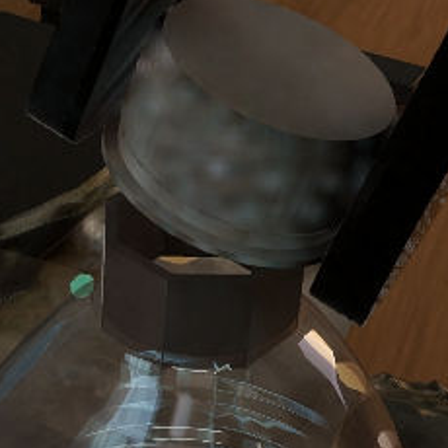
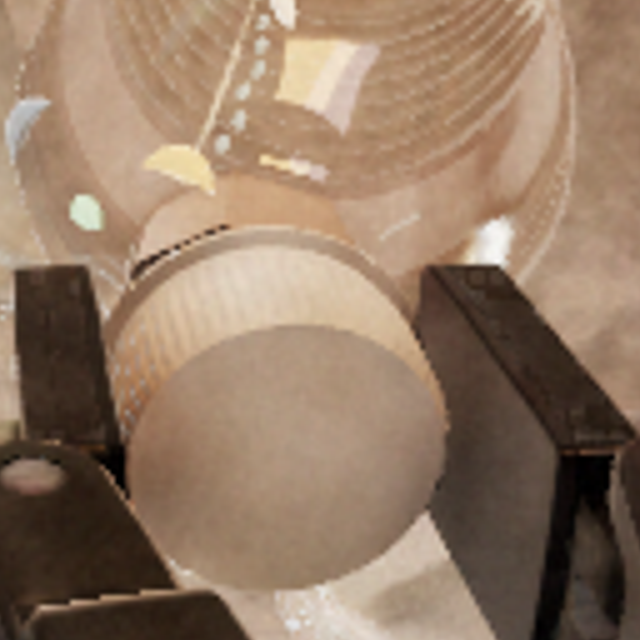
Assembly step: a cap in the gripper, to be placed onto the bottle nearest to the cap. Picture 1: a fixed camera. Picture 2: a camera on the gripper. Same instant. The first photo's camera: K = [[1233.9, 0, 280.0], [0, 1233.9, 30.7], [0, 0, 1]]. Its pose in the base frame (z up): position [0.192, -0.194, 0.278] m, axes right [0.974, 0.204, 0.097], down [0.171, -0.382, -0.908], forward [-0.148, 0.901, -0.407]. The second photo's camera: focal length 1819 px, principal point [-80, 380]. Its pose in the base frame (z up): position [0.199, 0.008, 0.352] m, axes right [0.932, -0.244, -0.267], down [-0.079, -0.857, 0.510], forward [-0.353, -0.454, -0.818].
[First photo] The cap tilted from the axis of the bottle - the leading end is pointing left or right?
left
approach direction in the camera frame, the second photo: [0.27, -0.51, 0.82]
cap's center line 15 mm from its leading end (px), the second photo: [283, 460]
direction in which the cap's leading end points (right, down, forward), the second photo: [0.00, -0.48, 0.88]
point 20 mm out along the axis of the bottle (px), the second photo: [206, 452]
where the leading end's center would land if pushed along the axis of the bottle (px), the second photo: [262, 339]
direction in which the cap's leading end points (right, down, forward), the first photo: [-0.36, 0.82, 0.44]
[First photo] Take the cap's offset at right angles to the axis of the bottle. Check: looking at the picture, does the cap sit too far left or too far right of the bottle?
Too far right
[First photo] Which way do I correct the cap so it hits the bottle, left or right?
left
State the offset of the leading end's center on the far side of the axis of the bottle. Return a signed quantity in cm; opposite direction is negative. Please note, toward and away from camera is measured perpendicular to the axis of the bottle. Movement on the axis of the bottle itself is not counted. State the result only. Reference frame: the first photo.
-0.07
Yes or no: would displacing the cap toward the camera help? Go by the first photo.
No
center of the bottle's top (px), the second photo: [234, 339]
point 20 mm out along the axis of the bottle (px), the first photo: [217, 67]
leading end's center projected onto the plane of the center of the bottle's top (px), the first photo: [226, 227]
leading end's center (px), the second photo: [254, 376]
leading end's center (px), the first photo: [231, 175]
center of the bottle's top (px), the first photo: [204, 222]
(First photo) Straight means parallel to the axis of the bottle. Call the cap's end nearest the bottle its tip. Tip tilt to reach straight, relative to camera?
3.9° toward the camera.
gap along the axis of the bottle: 0.70 cm
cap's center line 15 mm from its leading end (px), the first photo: [279, 67]
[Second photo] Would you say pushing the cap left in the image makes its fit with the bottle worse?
No
